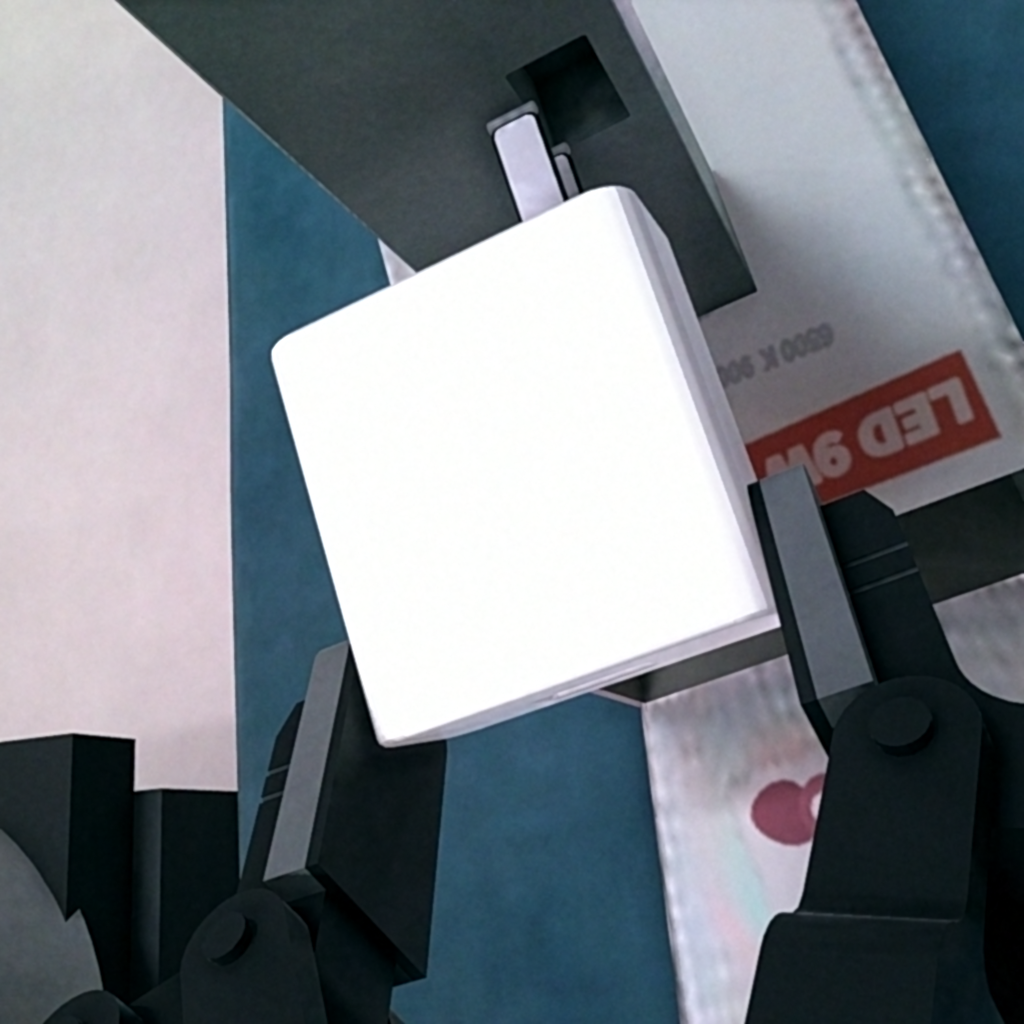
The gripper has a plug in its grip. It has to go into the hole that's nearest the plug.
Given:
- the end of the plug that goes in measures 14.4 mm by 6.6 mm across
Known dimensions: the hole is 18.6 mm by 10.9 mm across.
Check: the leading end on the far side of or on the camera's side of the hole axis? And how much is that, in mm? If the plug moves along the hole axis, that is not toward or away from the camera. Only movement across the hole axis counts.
1.6 mm to the far side

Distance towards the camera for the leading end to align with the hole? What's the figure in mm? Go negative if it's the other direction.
+1.6

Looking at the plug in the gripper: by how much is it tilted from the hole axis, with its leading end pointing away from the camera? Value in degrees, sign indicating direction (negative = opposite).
-7

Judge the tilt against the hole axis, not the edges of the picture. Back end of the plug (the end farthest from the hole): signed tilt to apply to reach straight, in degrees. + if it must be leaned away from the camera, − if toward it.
-7°

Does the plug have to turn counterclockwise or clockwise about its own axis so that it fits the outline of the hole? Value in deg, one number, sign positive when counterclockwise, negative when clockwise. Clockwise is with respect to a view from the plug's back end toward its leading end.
0

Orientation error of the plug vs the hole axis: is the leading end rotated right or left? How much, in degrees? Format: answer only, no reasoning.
1° left
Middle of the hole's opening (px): (570, 97)
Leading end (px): (527, 133)
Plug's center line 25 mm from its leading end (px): (588, 306)
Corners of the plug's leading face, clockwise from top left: (484, 121), (531, 97), (568, 144), (524, 166)
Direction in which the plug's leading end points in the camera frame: [-0.30, -0.93, 0.23]
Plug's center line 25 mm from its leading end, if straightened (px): (581, 297)
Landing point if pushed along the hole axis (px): (524, 123)
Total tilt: 7°
